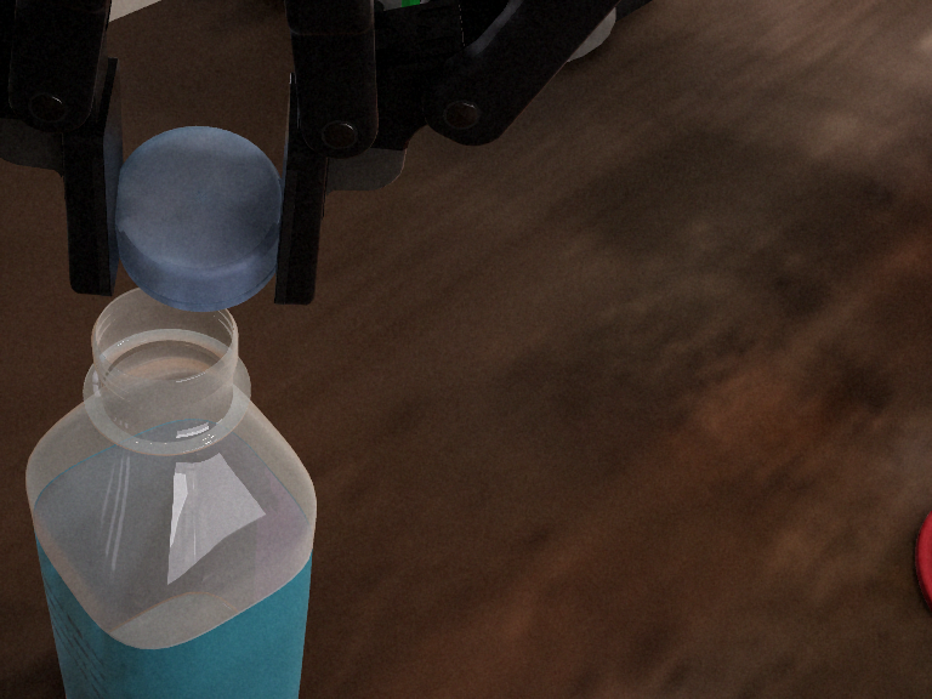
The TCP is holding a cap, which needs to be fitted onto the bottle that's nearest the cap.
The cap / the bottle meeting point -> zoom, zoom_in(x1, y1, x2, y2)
zoom_in(0, 90, 350, 440)
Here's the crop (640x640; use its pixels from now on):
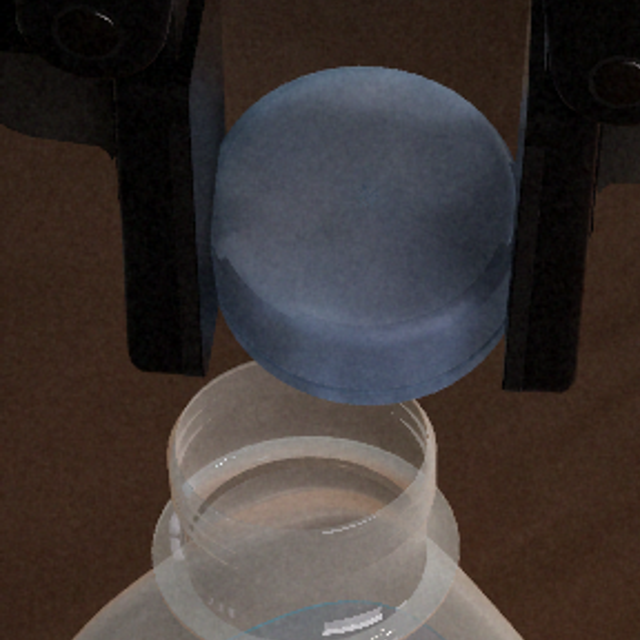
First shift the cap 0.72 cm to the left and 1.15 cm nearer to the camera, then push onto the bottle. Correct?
Not yet. Tilt the cap's top 22 deg further from the camera, pivoting on its bottom. Then make that move, and push it straight on.
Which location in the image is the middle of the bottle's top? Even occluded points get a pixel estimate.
(303, 442)
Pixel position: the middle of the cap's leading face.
(369, 268)
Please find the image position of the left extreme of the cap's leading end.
(213, 270)
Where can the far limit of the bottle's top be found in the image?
(301, 351)
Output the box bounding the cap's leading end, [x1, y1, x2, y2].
[213, 134, 522, 407]
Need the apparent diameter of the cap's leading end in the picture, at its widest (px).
309
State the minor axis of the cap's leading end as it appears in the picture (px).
272
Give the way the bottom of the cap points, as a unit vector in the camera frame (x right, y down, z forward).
[-0.17, 0.35, 0.92]
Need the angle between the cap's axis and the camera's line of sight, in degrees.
25
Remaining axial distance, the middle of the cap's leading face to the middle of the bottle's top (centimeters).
1.36 cm
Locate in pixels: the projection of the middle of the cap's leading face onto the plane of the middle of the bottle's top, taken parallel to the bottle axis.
(371, 362)
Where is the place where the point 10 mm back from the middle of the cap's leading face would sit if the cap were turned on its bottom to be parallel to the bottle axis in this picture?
(368, 193)
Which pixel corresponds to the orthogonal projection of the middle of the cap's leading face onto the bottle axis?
(298, 347)
